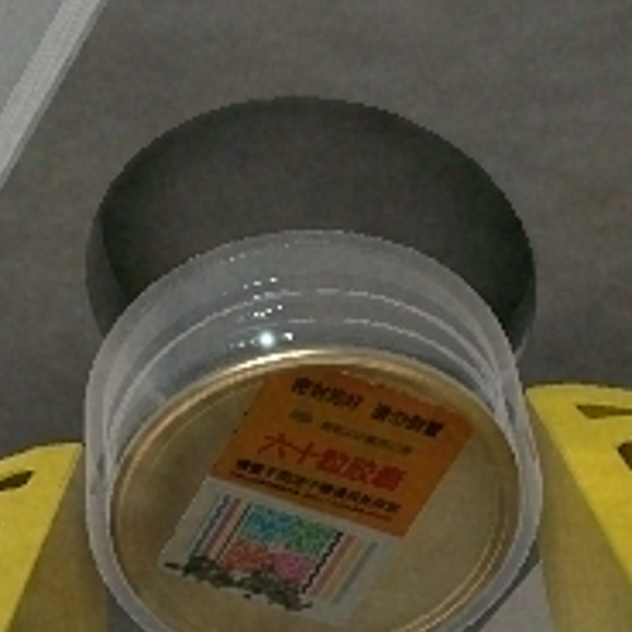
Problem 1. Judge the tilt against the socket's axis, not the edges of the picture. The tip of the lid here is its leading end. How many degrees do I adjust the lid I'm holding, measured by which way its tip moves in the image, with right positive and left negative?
9°
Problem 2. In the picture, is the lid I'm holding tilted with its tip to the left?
Yes
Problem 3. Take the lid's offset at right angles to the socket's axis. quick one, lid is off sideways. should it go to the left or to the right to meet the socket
to the left
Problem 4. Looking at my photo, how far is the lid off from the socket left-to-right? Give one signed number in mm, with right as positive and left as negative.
+0.9 mm
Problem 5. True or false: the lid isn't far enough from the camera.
False
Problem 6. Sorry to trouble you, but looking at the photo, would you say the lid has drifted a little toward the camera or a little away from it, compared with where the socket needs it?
away
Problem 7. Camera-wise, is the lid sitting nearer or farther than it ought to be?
farther
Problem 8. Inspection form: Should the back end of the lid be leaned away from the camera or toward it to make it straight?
The back end should be leaned 3° away from the camera.
